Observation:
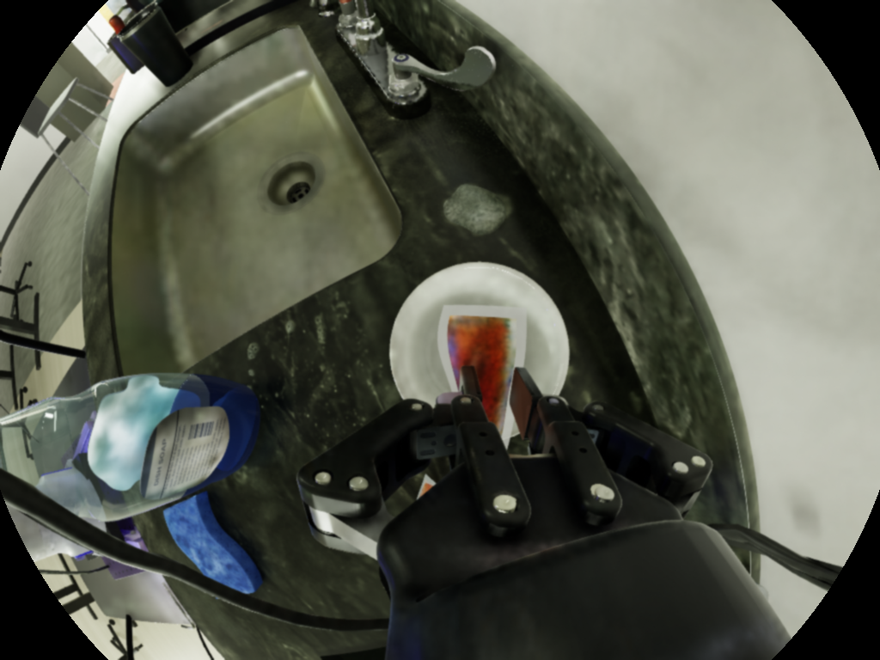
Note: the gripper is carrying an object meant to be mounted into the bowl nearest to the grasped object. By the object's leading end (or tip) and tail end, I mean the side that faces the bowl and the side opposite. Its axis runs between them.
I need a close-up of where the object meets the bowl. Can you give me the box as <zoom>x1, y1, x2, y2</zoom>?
<zoom>250, 240, 660, 650</zoom>
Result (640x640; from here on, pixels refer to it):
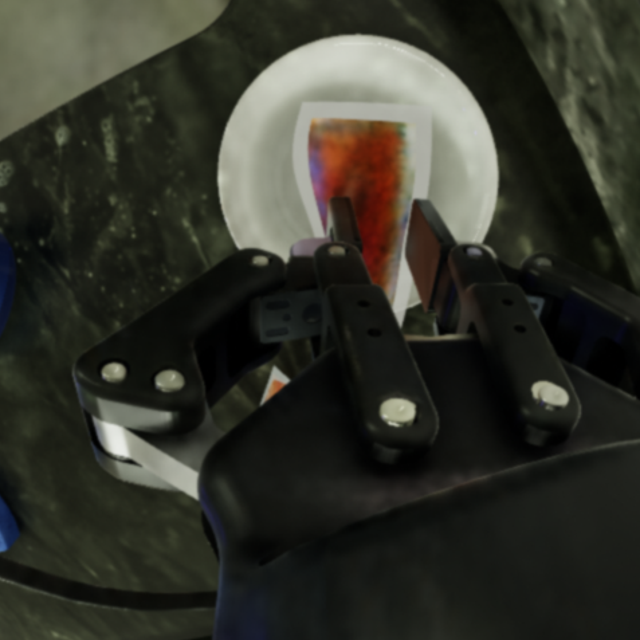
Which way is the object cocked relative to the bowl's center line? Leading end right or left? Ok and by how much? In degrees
0 degrees
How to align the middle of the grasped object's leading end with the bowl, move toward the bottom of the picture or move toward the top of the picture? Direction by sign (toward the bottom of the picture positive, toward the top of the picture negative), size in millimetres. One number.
-24
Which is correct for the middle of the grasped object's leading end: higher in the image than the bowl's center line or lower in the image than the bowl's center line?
Lower
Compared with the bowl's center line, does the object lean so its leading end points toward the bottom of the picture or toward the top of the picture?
Up
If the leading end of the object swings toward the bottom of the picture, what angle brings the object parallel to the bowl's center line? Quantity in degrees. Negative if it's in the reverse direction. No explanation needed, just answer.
17
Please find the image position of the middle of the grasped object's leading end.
(350, 235)
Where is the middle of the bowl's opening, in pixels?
(363, 172)
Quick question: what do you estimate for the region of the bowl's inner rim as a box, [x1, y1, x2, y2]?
[223, 39, 493, 311]
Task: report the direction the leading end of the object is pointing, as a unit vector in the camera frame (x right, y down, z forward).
[0.01, -0.15, 0.99]
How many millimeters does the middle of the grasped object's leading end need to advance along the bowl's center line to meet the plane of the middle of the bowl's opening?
Can't tell exactly when looking along the axis: about 22 to 44 mm. A look from the side would help.
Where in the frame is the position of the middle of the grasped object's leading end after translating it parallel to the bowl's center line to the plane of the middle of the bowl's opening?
(343, 232)
